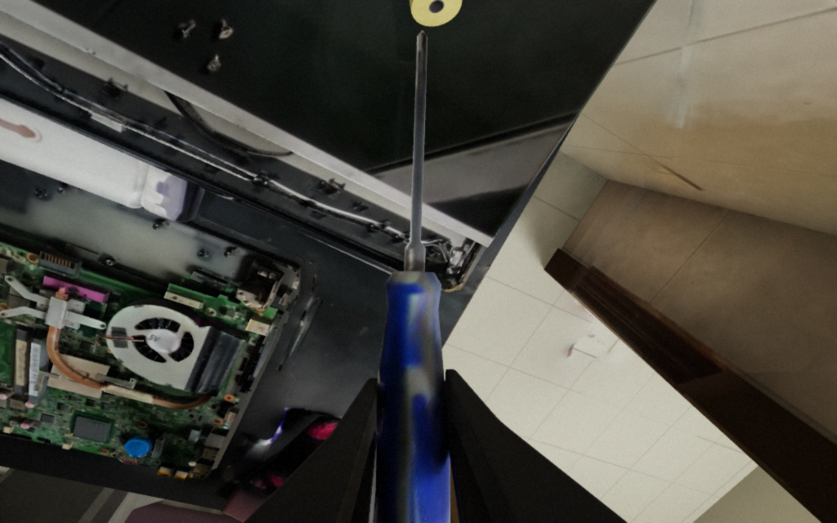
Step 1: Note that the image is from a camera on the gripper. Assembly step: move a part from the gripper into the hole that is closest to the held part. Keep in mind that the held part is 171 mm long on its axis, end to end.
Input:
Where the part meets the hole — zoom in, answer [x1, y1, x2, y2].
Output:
[350, 0, 480, 130]
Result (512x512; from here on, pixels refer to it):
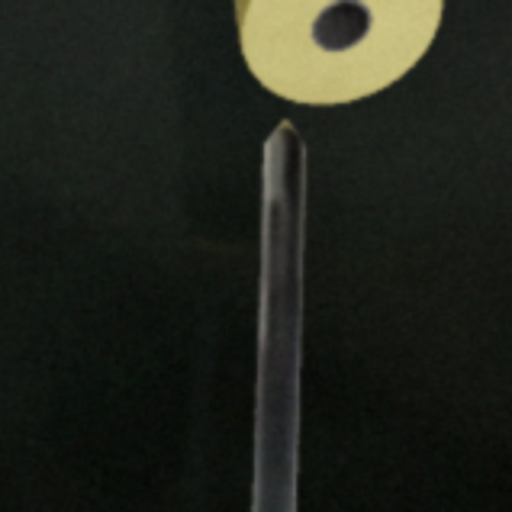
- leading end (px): (285, 117)
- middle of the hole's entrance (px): (341, 26)
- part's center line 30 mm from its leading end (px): (278, 438)
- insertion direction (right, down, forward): [-0.14, -0.99, 0.06]
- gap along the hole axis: 5.1 mm
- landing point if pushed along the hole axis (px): (277, 64)
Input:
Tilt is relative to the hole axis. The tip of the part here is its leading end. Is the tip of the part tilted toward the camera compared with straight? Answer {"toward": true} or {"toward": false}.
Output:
{"toward": false}
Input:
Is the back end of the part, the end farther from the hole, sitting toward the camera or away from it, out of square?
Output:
Toward the camera
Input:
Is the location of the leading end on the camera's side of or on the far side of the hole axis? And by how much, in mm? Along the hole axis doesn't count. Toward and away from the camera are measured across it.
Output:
far side, 2.4 mm
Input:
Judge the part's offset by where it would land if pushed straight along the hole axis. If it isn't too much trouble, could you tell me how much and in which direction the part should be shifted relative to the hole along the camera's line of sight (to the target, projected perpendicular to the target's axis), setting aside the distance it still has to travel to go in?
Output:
2.4 mm toward the camera
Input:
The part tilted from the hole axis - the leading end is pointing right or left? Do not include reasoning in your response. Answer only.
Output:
right
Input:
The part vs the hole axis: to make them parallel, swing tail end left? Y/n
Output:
no
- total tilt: 9°
